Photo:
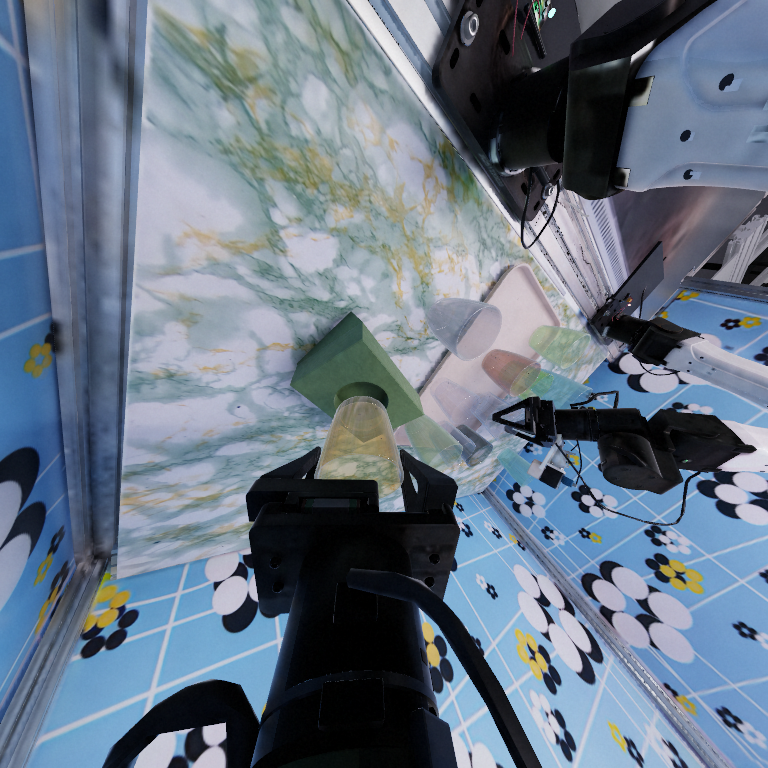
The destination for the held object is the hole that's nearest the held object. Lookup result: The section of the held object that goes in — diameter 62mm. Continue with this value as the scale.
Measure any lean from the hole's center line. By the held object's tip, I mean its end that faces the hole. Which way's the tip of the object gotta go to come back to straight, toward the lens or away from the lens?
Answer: Toward
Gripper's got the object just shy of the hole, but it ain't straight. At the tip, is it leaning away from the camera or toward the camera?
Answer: Away
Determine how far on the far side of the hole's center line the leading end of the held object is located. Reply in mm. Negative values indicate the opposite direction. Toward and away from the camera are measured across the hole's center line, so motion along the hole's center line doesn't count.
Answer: -7
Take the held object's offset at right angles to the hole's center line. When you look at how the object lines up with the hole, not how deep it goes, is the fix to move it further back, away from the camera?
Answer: Yes
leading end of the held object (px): [361, 413]
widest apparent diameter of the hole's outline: 55 px
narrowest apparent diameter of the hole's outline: 39 px
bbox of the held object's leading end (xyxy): [336, 395, 385, 430]
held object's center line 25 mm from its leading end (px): [361, 431]
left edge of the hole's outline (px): [333, 402]
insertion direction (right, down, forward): [-0.07, -0.64, 0.76]
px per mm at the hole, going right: 0.8
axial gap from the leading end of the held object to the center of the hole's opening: 24 mm
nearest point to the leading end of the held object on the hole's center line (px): [361, 417]
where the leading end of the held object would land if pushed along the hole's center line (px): [361, 398]
